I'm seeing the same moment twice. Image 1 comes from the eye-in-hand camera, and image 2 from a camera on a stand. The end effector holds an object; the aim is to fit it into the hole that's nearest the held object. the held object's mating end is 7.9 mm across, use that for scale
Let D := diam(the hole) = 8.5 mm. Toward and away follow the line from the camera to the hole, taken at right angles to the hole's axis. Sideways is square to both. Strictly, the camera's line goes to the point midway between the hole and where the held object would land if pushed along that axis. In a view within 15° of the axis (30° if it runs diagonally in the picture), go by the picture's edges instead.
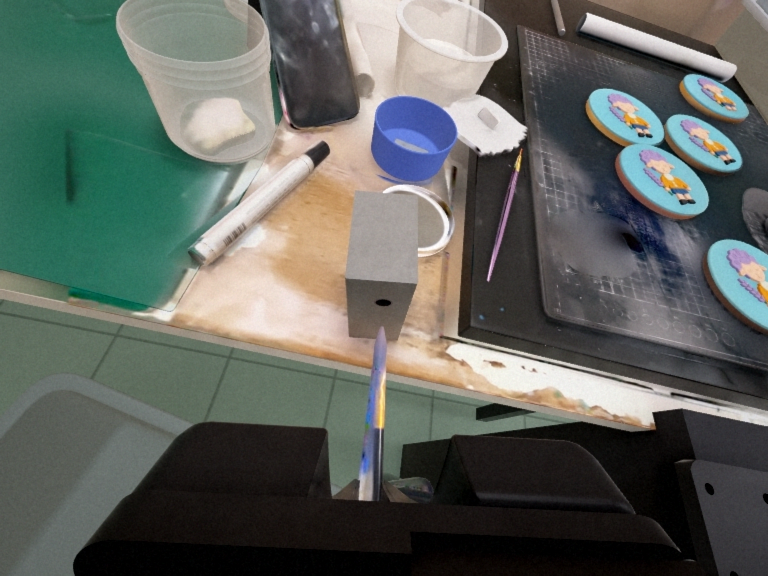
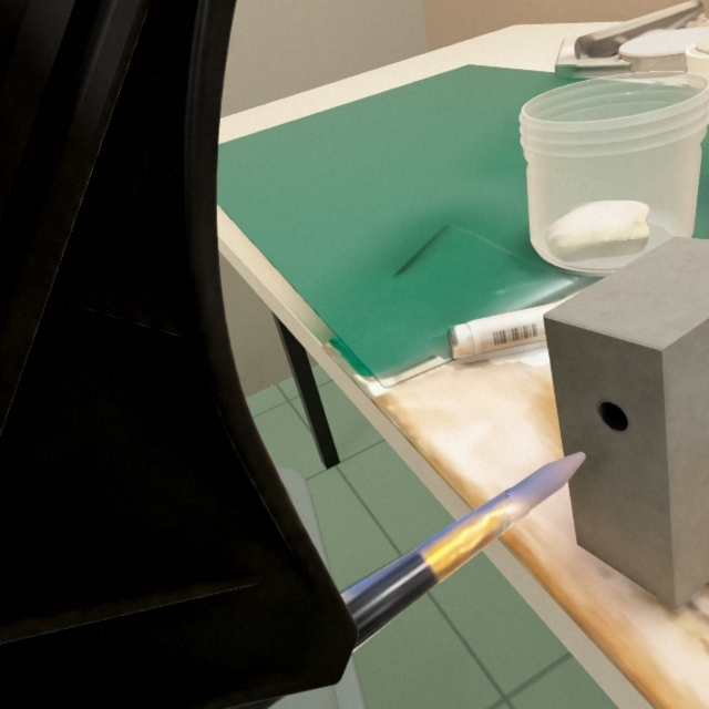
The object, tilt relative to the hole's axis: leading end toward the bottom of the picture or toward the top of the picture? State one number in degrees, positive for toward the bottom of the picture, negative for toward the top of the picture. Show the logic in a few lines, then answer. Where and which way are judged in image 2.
Leading end at (582, 455)
50 mm back along its center line: (424, 567)
If it were straight, that would be at (426, 569)
The difference has a component of 2.7 px toward the top of the picture
At about 4.8 px/mm, that's 2.7 / 4.8 = 0.6 mm
Its rear end leans asin(0.6 / 50) = 1° that way, so its leading end points toward the bottom of the picture
=> 1
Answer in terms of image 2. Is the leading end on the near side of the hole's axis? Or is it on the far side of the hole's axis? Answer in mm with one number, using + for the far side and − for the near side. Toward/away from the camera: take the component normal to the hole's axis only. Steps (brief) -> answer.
Image 2: leading end at (582, 455), hole at (613, 416)
Image 1: leading end at (381, 327), hole at (383, 302)
Let g be the gap along the axis, d the offset away from image 2's camera, and s the offset downward in image 2
s ≈ 3.2 mm
In image 2 it looks 11.7 mm out along the axis: 0.8 g + 0.6 d - 0.01 s = 11.7
In image 1 it looks -0.1 mm across the axis (right is positive): -0.7 d + 0.72 s = -0.1
Solving: g = 12.1 mm, d = 3.4 mm
=> 3.4
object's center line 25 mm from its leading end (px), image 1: (378, 374)
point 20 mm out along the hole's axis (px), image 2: (557, 456)
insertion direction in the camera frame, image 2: [0.82, -0.44, 0.35]
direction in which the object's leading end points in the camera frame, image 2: [0.83, -0.44, 0.33]
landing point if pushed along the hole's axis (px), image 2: (615, 431)
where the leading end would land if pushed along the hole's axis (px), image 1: (382, 306)
